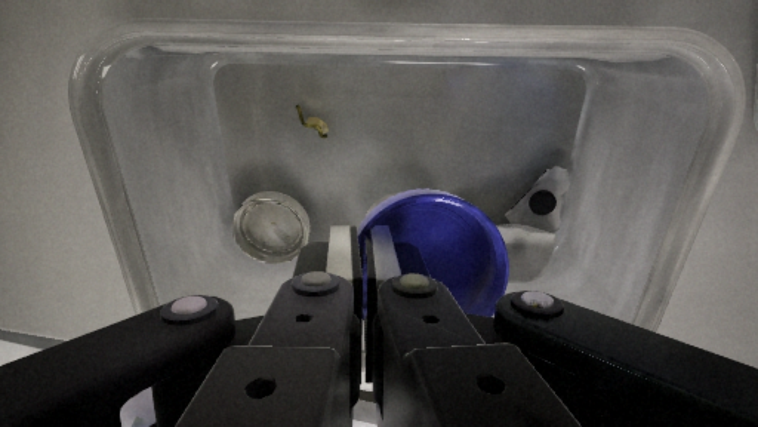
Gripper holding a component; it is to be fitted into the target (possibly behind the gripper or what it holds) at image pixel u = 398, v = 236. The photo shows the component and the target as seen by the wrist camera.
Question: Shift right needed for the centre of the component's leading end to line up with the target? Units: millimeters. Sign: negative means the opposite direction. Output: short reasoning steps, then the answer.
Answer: Leading end at (422, 260), target at (398, 236)
Gap along the axis ≈ 10.5 mm
Pushed straight in, it lands at (419, 240)
Its miss has a component of 20.6 px right
Scale that way ≈ 3.42 px/mm
Offset = 20.6 / 3.42 = 6.0 mm
So: -6.0

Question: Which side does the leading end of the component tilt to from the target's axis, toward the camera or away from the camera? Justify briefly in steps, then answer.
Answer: Leading end at (422, 260)
10 mm back along its center line: (428, 272)
If it were straight, that would be at (424, 283)
The difference has a component of 9.2 px toward the camera
At about 3.21 px/mm, that's 9.2 / 3.21 = 2.9 mm
Its tail end leans asin(2.9 / 10) = 17° that way, so its leading end points away from the camera
So: Away

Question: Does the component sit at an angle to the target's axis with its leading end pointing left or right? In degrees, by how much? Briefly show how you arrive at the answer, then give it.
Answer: Leading end at (422, 260)
10 mm back along its center line: (428, 272)
If it were straight, that would be at (424, 283)
The difference has a component of 4.7 px right
At about 3.99 px/mm, that's 4.7 / 3.99 = 1.2 mm
Its tail end leans asin(1.2 / 10) = 7° that way, so its leading end points left
So: Left, 7 degrees
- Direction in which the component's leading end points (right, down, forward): [-0.07, -0.19, 0.98]
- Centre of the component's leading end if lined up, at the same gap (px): (399, 256)
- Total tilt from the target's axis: 18 degrees
